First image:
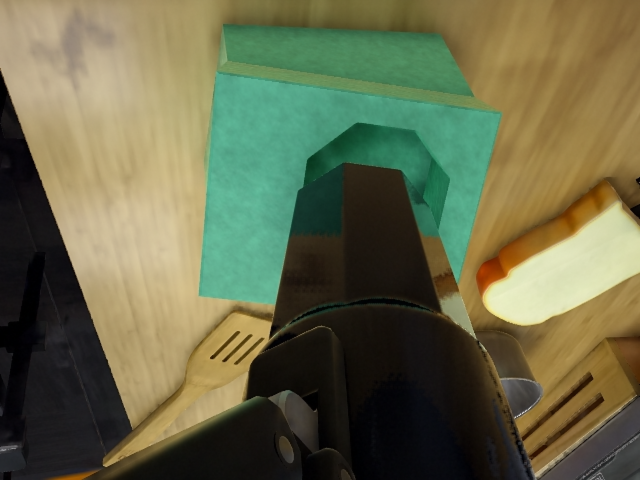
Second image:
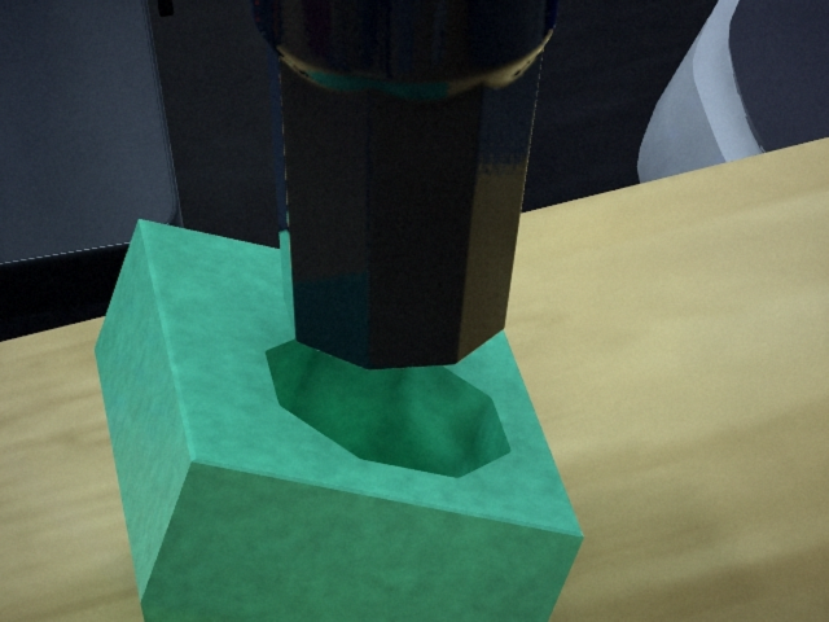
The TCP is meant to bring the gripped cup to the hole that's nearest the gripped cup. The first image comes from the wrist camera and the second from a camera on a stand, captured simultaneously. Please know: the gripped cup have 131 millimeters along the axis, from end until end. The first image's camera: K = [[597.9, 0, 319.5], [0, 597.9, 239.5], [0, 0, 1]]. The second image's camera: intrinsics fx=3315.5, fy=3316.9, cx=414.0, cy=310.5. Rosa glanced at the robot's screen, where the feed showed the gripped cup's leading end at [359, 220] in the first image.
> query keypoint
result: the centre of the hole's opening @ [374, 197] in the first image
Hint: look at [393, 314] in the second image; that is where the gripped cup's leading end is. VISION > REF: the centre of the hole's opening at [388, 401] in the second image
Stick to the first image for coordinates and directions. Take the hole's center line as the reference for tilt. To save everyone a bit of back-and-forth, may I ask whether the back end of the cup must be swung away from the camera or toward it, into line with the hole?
Toward

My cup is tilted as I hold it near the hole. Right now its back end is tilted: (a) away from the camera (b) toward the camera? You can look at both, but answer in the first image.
a

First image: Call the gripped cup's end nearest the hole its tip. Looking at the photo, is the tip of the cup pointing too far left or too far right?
It's pointing too far right.

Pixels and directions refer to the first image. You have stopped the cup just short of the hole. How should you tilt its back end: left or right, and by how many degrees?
Right, 8°
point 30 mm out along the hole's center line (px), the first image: [383, 222]
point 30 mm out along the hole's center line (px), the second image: [428, 297]
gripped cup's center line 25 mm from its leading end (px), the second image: [396, 223]
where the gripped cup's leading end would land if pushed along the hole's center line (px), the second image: [367, 381]
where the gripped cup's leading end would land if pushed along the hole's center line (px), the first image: [354, 204]

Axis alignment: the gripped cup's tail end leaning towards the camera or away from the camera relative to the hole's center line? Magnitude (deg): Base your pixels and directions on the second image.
6° towards

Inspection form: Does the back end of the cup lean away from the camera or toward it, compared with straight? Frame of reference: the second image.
The back end leans 6° toward the camera.
